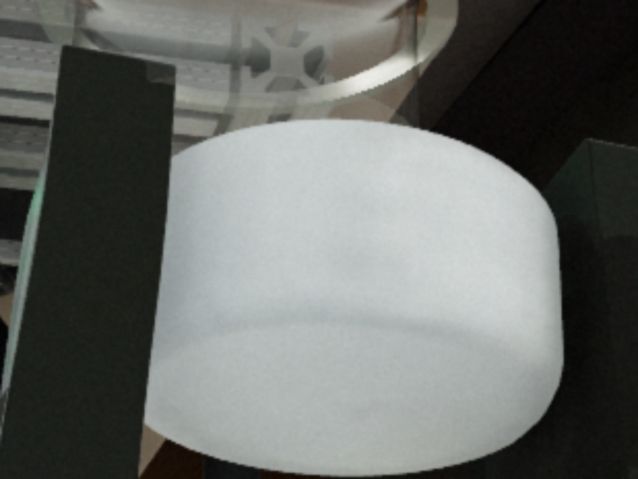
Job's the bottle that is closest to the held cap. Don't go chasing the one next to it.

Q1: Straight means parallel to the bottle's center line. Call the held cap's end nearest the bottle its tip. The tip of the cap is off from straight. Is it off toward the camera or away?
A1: away
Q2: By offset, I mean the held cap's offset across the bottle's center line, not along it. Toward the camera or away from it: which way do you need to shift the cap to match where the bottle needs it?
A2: Toward
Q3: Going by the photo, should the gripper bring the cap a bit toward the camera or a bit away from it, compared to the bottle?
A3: A bit toward the camera, 5.5 mm.
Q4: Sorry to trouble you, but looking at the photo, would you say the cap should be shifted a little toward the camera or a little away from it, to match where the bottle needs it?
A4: toward
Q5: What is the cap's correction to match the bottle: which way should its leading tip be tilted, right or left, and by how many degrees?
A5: Left, 2 degrees
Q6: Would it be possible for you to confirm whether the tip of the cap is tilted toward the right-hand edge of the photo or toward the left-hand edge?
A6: It is tilted toward the right-hand edge.
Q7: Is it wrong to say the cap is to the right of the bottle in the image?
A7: No
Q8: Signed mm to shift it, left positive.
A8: 6.0 mm
